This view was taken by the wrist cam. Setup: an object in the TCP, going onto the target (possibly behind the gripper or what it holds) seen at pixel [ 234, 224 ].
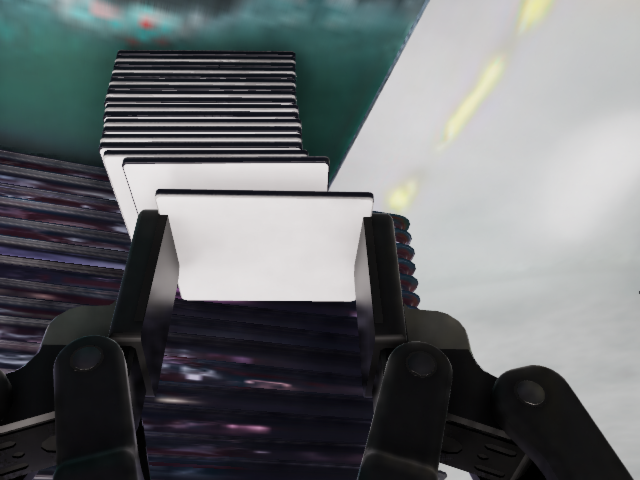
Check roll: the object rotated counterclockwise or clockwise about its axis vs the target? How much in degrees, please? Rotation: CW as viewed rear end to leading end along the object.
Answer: clockwise, 1 degree
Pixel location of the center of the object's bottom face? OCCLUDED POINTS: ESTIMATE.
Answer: (267, 247)
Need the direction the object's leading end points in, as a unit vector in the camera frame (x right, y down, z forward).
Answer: [-0.02, -0.82, 0.58]
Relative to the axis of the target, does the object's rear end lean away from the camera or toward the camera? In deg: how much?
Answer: away, 2 degrees
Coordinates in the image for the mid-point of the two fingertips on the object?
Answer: (267, 233)
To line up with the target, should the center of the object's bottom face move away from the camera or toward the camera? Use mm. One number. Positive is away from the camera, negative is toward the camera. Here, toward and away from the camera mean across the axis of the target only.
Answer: +2.4
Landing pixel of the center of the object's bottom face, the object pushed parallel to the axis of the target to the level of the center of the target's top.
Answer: (268, 219)
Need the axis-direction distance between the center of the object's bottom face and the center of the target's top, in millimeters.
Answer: 8.9 mm
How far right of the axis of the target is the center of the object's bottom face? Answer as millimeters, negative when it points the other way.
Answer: +8.7
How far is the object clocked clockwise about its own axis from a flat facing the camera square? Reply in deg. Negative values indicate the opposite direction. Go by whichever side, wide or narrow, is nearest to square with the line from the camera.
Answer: -3
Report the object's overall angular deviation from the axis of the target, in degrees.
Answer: 2 degrees
